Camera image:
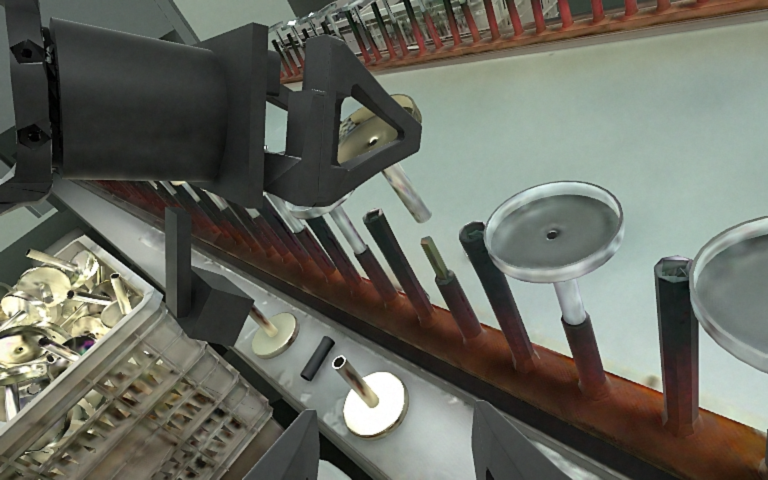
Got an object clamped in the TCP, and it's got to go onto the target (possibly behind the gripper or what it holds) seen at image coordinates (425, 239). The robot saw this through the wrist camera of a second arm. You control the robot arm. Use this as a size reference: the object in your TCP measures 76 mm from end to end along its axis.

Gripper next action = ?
Tilt the object's rear end 6° to the right and 4° away from the viewer, pivoting on its lower end. Move the object 6 mm to the left and 4 mm toward the viewer. Then guide it straight on.

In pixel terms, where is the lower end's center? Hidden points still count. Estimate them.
[423, 216]

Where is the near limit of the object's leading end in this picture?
[426, 221]

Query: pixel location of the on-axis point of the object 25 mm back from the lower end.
[406, 191]

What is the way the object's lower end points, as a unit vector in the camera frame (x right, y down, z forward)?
[0.50, 0.62, 0.60]

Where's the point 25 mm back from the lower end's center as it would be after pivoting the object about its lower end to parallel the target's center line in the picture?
[409, 188]

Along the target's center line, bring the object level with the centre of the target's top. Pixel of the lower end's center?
[431, 232]
